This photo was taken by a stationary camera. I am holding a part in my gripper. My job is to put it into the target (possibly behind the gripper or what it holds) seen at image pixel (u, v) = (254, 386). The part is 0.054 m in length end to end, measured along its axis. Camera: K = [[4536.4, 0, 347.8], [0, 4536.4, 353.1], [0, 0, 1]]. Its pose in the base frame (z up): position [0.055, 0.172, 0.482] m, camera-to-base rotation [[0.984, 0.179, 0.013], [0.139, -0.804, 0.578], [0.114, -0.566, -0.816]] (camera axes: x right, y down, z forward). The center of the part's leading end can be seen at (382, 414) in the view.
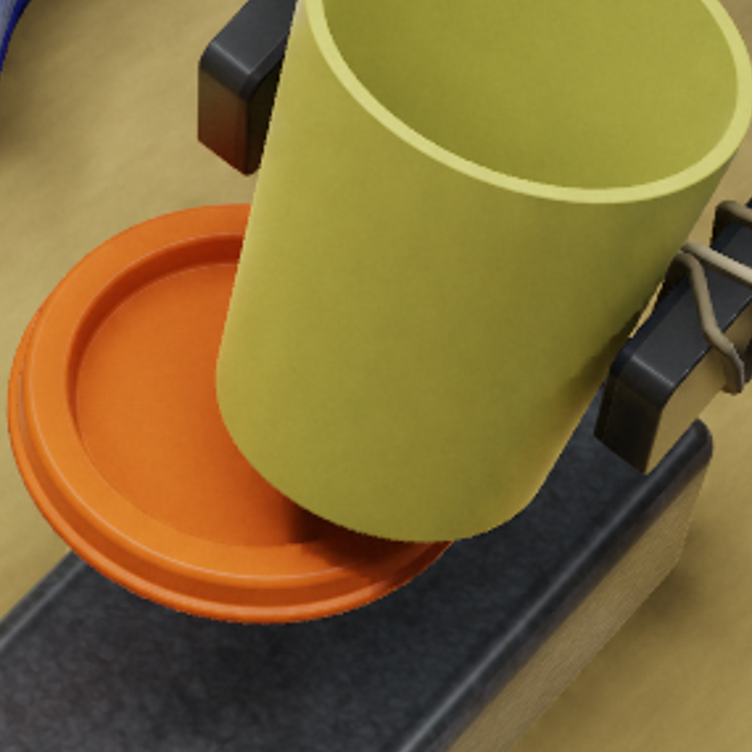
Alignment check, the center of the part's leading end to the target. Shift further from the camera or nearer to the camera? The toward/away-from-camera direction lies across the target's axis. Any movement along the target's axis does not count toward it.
Further
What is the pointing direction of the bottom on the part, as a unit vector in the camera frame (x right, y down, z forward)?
[-0.26, 0.68, 0.68]
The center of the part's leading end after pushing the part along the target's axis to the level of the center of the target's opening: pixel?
(373, 455)
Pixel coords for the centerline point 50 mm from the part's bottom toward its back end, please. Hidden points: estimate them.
(520, 64)
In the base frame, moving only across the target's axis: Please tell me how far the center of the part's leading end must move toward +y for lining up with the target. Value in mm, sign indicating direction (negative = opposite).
6.0
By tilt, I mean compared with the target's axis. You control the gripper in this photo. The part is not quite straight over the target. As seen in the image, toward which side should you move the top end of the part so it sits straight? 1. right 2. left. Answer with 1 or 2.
2
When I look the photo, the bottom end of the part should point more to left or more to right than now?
right
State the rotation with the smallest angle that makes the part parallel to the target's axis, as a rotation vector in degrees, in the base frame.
[11, -7, 0]
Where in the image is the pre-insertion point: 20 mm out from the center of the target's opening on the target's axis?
(273, 276)
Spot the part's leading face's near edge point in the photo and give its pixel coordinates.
(364, 539)
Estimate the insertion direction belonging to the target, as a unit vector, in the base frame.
[0.00, 0.00, -1.00]
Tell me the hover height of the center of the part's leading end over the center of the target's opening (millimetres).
7.8 mm
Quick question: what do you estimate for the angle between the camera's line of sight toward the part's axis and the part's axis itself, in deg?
46°
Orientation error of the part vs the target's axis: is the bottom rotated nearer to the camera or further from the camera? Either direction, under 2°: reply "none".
Nearer
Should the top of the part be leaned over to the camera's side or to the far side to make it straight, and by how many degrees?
To the camera's side, 11 degrees.
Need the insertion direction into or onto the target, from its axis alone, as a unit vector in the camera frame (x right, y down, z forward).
[-0.11, 0.57, 0.82]
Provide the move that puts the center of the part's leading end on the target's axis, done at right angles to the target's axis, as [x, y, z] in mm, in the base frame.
[-13.6, 6.0, 0.0]
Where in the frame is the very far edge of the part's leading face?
(399, 296)
